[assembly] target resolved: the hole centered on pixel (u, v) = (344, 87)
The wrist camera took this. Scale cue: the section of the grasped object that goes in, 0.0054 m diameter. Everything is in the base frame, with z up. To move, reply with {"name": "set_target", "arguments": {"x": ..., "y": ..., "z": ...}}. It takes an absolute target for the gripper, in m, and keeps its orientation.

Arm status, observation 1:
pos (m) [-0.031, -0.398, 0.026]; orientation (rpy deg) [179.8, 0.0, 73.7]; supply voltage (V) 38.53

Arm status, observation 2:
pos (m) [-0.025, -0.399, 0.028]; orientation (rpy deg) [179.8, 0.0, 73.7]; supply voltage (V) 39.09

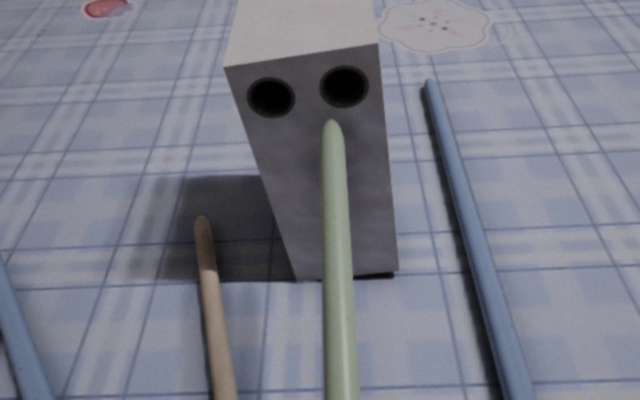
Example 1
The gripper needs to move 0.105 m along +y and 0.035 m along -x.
{"name": "set_target", "arguments": {"x": -0.060, "y": -0.294, "z": 0.028}}

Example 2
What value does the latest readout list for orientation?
[179.8, 0.0, 73.7]
